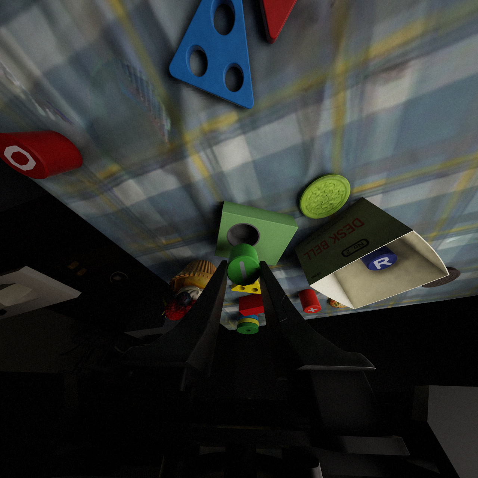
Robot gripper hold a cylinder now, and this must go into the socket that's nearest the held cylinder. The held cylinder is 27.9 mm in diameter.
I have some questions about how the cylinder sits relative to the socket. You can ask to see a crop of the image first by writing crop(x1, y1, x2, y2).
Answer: crop(180, 200, 290, 310)
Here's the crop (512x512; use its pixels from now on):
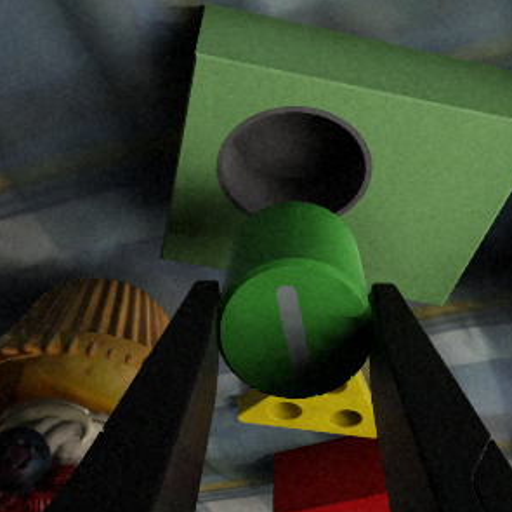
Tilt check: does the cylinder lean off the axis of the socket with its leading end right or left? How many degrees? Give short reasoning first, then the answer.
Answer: Leading end at [293, 260]
30 mm back along its center line: [294, 334]
If it were straight, that would be at [294, 381]
The difference has a component of 0.5 px right
At about 5.62 px/mm, that's 0.5 / 5.62 = 0.1 mm
Its tail end leans asin(0.1 / 30) = 0° that way
=> 0°
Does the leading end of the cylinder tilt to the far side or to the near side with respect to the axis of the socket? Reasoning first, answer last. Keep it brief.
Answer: If it were straight, the cylinder would be seen about 47° from end-on
It's seen about 25° from end-on
Its tail end leans 47 - 25 = 22° to the near side, so its leading end points to the far side
=> Far side
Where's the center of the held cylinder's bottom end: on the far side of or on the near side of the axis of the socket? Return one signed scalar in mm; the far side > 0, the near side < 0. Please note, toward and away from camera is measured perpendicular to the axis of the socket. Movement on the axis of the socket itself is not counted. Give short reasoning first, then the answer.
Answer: Leading end at [293, 260], socket at [294, 171]
Gap along the axis ≈ 15.9 mm
Pushed straight in, it lands at [293, 210]
Its miss has a component of 39.3 px to the far side
Scale that way ≈ 3.31 px/mm
Offset = 39.3 / 3.31 = 11.9 mm
=> 11.9
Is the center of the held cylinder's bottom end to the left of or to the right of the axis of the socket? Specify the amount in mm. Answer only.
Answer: Left, 0.2 mm
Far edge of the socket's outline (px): [294, 223]
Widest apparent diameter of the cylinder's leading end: 129 px
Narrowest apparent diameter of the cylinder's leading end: 118 px
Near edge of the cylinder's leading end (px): [293, 199]
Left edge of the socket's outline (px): [222, 172]
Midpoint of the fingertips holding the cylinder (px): [289, 298]
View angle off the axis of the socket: 39°
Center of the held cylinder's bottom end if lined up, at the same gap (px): [294, 220]
